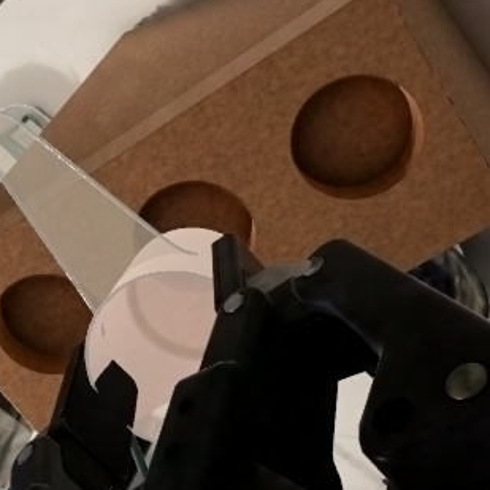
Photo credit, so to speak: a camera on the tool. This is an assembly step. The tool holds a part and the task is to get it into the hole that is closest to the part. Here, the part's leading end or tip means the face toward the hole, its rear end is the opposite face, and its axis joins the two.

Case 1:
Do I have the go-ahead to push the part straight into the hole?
No. Swing the part's rear end 6° right and 8° to the far side, pivoting on its leading end. Move the part 2.3 mm to the far side. Then guide it straight in.
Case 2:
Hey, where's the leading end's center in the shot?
[195, 292]
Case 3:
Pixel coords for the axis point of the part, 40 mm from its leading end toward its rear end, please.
[180, 347]
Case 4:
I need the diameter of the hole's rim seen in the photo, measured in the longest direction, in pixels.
123 px
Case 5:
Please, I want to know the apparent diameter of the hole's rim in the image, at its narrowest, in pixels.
111 px
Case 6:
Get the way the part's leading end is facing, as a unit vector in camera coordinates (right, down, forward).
[0.18, -0.19, 0.97]
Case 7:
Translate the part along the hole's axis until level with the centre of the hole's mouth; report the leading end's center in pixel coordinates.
[192, 232]
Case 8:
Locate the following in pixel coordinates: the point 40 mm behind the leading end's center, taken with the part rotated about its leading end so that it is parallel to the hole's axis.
[198, 367]
